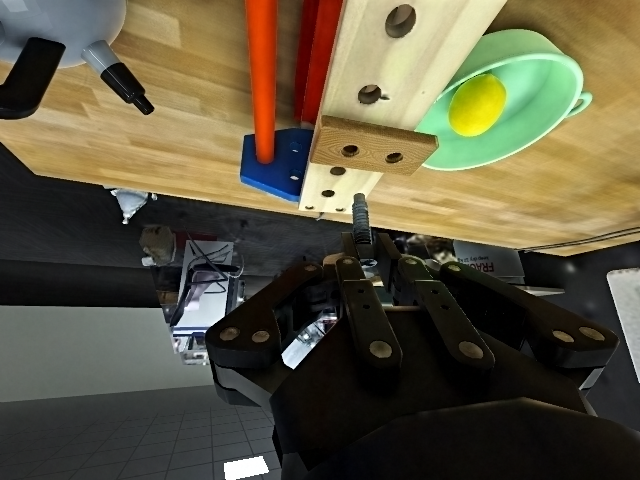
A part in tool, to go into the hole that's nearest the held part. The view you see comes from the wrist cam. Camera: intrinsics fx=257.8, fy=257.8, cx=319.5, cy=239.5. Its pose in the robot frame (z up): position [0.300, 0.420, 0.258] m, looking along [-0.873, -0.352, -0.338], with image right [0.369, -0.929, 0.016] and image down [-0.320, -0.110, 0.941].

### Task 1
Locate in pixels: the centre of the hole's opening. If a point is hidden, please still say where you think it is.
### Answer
[350, 151]

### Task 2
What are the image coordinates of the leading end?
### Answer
[359, 195]

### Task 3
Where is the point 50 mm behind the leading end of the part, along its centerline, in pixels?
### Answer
[363, 260]

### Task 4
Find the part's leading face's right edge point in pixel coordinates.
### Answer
[364, 195]

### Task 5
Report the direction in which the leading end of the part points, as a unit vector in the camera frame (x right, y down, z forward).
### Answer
[0.00, -0.91, 0.42]

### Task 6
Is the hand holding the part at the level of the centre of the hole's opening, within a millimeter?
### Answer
no

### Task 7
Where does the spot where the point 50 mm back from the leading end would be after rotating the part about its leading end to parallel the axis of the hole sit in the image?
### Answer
[364, 262]

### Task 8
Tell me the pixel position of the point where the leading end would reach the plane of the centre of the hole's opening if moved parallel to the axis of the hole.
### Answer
[356, 158]

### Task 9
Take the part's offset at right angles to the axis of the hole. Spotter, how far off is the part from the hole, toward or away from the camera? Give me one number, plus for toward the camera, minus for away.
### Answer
-8.4 mm

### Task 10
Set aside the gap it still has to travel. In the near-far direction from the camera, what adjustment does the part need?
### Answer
Move it nearer the camera.

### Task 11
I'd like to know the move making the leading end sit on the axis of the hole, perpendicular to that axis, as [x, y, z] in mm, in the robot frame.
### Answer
[5.1, 7.9, 0.0]

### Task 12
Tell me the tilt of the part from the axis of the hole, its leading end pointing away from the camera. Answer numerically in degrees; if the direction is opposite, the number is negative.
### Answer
+5

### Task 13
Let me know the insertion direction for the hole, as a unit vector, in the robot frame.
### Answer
[0.00, 0.00, -1.00]

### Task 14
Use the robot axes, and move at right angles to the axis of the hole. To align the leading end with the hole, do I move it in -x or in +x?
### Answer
+x

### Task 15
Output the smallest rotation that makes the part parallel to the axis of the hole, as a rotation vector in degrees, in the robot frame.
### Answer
[3, -4, 0]
